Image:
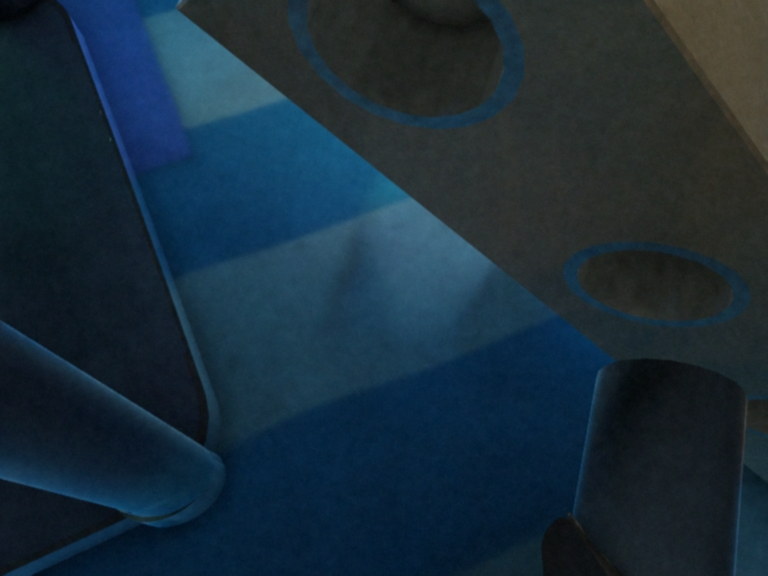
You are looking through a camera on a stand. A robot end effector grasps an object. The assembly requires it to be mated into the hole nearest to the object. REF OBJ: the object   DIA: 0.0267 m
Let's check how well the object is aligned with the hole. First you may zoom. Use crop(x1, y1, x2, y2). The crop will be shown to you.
crop(358, 160, 768, 570)
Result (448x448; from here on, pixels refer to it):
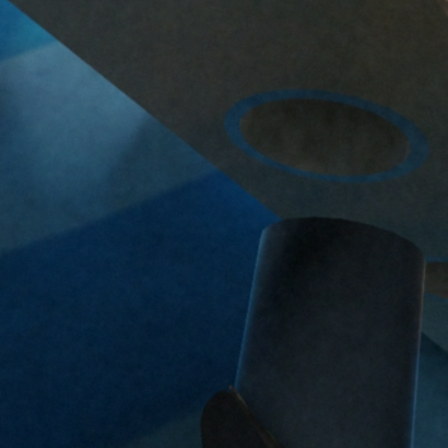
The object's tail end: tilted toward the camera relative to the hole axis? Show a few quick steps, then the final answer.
If it were straight, the object would be seen about 70° from end-on
It's seen about 67° from end-on
Its tail end leans 70 - 67 = 3° toward the camera, so its leading end points away from the camera
Answer: yes
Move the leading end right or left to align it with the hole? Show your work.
Leading end at (339, 250), hole at (320, 139)
Gap along the axis ≈ 18.4 mm
Pushed straight in, it lands at (355, 158)
Its miss has a component of 37.2 px right
Scale that way ≈ 5.87 px/mm
Offset = 37.2 / 5.87 = 6.3 mm
Answer: left
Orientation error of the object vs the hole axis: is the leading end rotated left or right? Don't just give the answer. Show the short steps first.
Leading end at (339, 250)
20 mm back along its center line: (325, 362)
If it were straight, that would be at (320, 362)
The difference has a component of 5.0 px right
At about 6.61 px/mm, that's 5.0 / 6.61 = 0.8 mm
Its tail end leans asin(0.8 / 20) = 2° that way, so its leading end points left
Answer: left
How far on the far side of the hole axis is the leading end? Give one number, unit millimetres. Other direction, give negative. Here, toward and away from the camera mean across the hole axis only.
5.3
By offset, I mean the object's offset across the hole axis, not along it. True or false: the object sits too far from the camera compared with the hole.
True
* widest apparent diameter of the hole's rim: 172 px
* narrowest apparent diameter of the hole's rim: 73 px
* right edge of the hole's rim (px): (410, 153)
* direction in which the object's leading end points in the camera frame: [0.29, -0.86, 0.43]
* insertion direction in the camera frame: [0.31, -0.88, 0.37]
